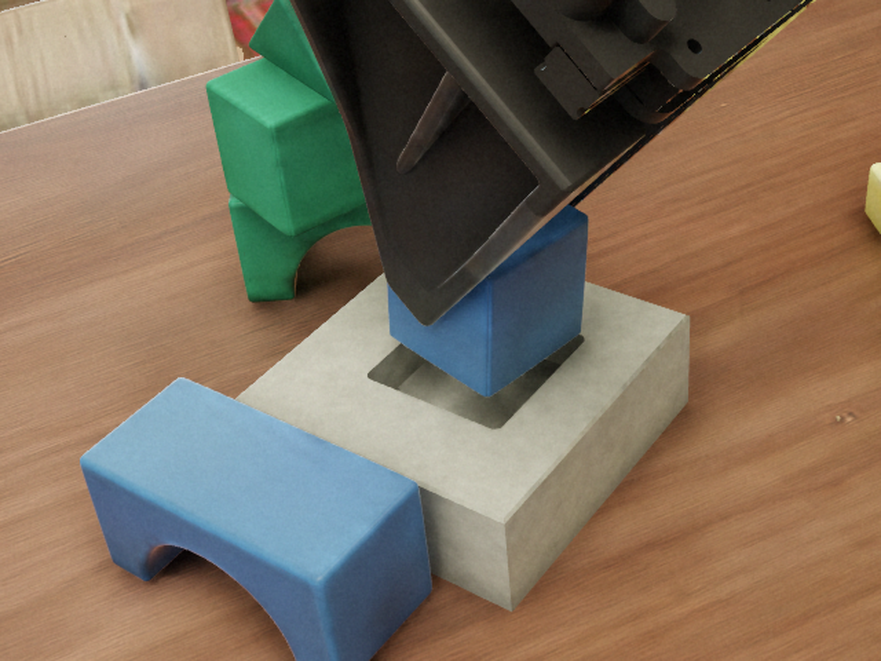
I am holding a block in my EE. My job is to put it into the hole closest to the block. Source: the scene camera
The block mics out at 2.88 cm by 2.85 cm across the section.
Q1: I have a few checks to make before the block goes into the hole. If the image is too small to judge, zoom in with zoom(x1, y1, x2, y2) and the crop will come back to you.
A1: zoom(310, 150, 720, 560)
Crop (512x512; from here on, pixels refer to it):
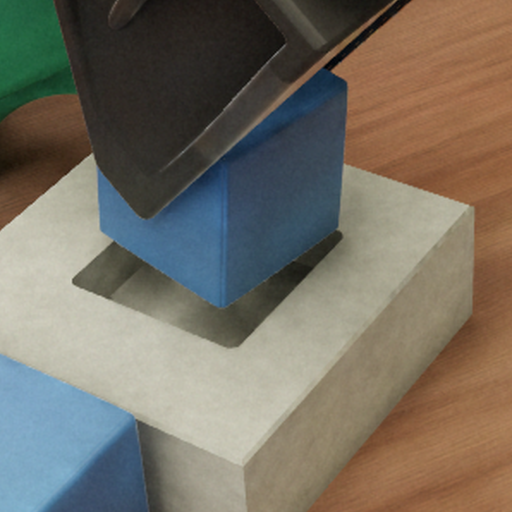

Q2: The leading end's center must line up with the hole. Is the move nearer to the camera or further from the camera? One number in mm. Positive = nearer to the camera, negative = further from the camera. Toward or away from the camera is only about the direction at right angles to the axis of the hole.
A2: 3.3

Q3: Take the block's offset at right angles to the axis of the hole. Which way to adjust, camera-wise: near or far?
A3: Near.

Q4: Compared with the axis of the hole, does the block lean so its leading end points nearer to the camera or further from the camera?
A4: Further

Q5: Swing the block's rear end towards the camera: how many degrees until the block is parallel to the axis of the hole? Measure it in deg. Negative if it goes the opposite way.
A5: -2

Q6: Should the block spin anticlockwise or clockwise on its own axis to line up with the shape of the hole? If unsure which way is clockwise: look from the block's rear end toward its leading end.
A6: Anticlockwise

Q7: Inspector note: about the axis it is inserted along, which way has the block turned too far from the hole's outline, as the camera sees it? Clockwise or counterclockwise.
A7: clockwise

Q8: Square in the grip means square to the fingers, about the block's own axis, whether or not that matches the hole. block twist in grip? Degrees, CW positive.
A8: +6°

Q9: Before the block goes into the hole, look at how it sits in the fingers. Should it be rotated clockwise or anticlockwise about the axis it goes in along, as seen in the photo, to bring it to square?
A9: It should be rotated anticlockwise.

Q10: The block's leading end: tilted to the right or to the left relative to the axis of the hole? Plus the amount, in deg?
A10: 5° left

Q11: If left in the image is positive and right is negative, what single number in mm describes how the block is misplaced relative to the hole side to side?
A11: -2.2 mm
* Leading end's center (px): (219, 230)
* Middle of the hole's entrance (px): (208, 258)
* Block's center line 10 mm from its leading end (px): (219, 182)
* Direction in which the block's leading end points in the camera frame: [0.01, 0.77, 0.64]
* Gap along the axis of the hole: 3.0 mm
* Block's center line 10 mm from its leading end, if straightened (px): (214, 181)
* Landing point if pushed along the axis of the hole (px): (220, 244)
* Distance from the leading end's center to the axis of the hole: 3.9 mm
